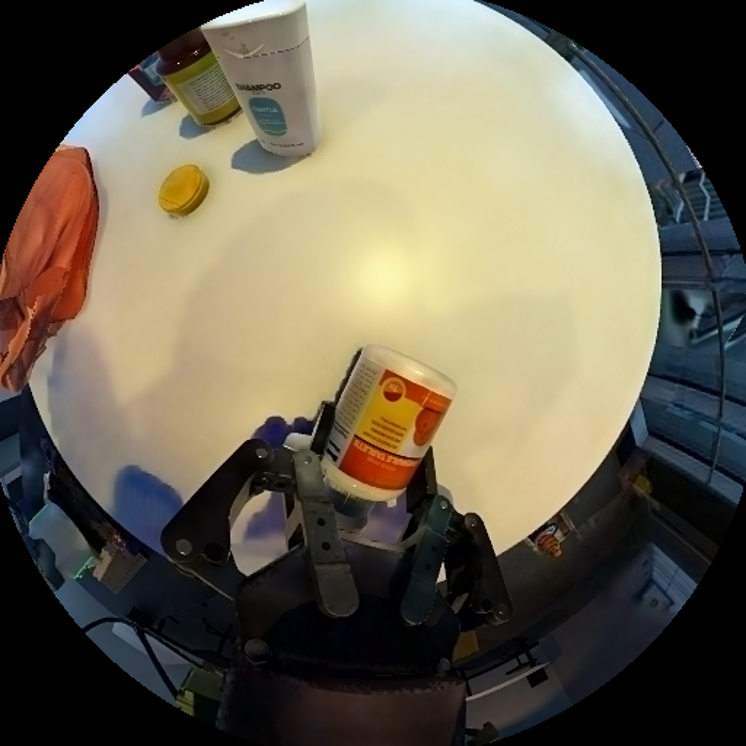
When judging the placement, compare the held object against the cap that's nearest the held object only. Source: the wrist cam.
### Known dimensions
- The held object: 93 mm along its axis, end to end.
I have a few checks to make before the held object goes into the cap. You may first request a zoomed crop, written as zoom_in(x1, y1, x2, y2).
zoom_in(210, 250, 540, 580)
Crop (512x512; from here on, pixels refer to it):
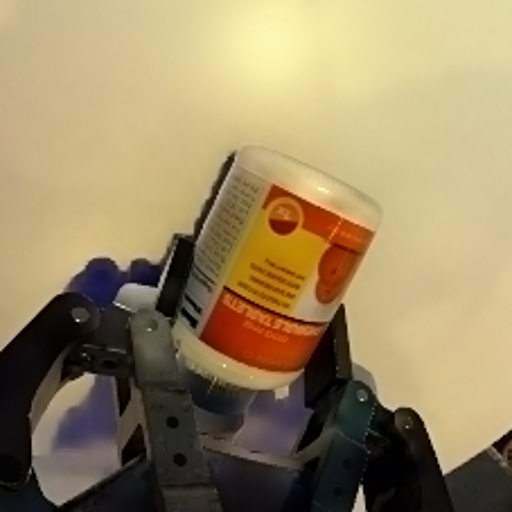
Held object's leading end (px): (209, 386)
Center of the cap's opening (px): (202, 404)
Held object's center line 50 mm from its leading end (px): (265, 279)
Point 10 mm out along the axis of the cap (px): (208, 388)
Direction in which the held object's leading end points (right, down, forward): [-0.43, 0.90, 0.06]
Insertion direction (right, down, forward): [-0.34, 0.93, 0.15]
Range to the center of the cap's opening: 18.9 cm
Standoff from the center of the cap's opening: 18.1 mm
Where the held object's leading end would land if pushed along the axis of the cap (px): (197, 417)
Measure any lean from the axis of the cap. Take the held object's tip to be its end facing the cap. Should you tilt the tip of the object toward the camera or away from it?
away
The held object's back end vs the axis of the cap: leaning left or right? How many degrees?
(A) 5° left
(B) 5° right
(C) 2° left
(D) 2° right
B
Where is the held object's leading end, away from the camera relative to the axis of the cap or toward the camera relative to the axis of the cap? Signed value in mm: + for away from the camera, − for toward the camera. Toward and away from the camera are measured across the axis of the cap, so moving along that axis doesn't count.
-9.7
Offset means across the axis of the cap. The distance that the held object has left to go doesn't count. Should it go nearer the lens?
No
